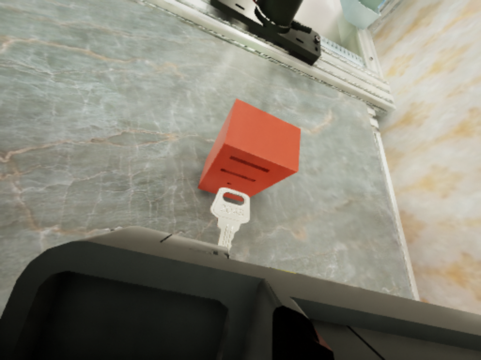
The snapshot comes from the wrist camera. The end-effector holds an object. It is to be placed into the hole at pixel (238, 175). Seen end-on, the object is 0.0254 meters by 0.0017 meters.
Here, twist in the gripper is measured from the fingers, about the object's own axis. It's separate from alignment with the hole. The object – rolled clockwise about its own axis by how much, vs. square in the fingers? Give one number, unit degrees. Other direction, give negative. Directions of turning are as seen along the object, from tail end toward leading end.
12

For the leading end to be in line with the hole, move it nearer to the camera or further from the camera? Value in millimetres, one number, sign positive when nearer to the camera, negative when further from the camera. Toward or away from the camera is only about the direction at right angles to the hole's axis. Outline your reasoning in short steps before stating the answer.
Leading end at [235, 190], hole at [238, 175]
Gap along the axis ≈ 17.2 mm
Pushed straight in, it lands at [240, 167]
Its miss has a component of 8.3 px nearer to the camera
Scale that way ≈ 0.62 px/mm
Offset = 8.3 / 0.62 = 13.4 mm
Final answer: -13.4

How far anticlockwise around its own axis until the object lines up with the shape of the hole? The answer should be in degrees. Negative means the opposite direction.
1

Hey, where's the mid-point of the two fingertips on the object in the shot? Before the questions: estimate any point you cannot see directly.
[215, 281]

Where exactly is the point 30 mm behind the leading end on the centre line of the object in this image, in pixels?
[225, 239]

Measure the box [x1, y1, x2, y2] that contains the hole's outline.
[220, 168, 256, 181]

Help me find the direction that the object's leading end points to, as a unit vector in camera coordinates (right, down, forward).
[0.18, -0.90, 0.40]

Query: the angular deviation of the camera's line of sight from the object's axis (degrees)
70°
